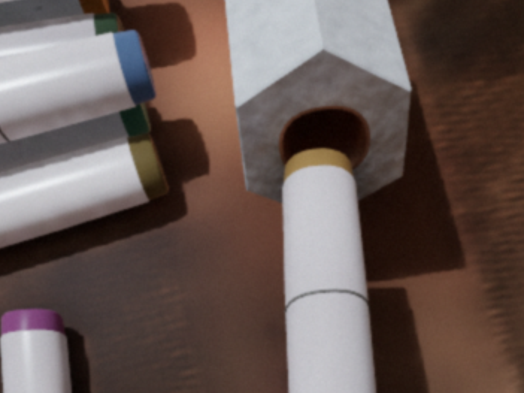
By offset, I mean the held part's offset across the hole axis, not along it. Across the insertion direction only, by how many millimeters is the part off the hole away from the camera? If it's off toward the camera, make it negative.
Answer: +4.3 mm
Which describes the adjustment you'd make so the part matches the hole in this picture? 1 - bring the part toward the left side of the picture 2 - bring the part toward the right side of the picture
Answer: 2
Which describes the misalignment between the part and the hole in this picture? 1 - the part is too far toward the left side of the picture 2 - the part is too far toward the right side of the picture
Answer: 1
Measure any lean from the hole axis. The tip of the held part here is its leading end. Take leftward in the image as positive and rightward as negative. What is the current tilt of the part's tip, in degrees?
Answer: -4°
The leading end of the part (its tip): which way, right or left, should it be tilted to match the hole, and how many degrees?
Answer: Left, 4°
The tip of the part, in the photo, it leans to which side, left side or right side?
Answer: right
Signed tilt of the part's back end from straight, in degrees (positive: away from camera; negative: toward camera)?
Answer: +5°
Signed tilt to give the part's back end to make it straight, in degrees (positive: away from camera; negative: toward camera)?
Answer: -5°
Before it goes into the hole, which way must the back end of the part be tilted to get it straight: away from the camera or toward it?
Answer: The back end must be tilted 5° toward the camera.
